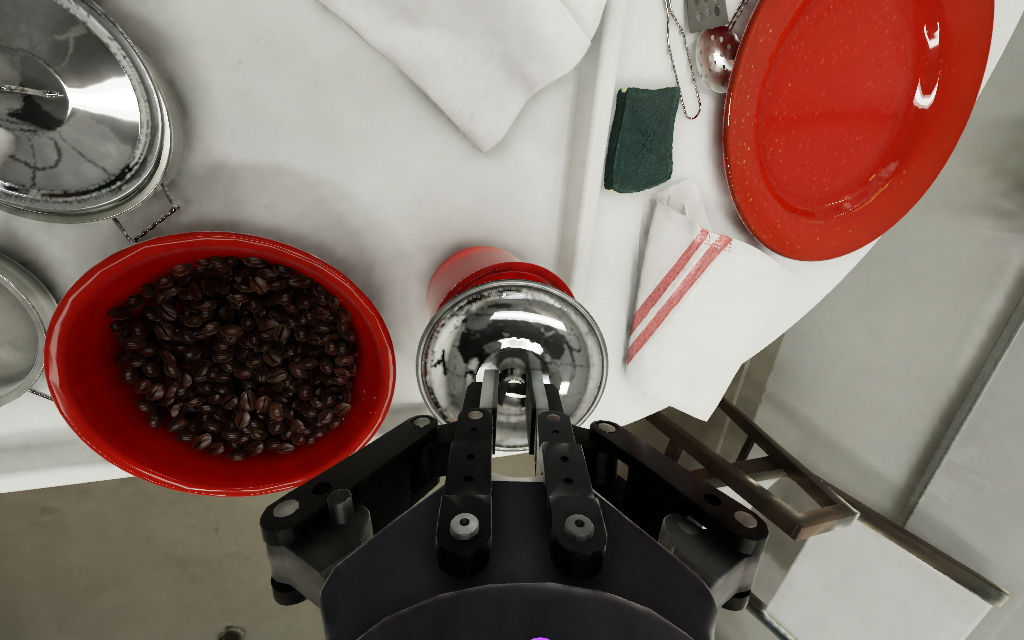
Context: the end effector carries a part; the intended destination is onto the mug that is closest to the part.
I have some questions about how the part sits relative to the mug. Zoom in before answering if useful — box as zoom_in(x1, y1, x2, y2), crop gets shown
zoom_in(360, 160, 690, 490)
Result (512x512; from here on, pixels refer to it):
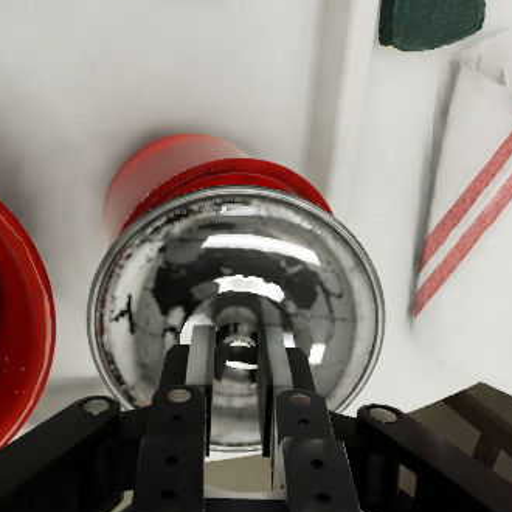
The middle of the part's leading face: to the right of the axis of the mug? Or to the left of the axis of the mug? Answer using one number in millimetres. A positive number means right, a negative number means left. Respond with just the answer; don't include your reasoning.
-9
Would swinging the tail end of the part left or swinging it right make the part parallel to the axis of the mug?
right
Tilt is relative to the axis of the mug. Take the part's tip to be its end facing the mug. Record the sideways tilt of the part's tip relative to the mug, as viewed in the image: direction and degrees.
Right, 16°
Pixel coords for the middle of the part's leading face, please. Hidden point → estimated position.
(236, 327)
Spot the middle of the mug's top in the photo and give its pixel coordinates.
(233, 282)
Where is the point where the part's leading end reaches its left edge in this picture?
(88, 328)
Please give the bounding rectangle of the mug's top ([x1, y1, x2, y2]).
[110, 163, 344, 384]
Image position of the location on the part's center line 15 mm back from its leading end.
(237, 350)
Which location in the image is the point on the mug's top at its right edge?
(344, 268)
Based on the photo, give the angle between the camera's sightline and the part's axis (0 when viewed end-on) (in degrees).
28
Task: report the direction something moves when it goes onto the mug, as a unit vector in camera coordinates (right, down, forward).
[-0.29, -0.36, 0.89]
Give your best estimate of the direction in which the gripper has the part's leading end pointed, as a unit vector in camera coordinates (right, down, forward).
[-0.01, -0.35, 0.94]
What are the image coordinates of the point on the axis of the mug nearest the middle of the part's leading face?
(263, 325)
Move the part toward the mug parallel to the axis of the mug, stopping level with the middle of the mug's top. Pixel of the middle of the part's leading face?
(210, 283)
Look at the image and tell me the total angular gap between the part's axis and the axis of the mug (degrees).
16
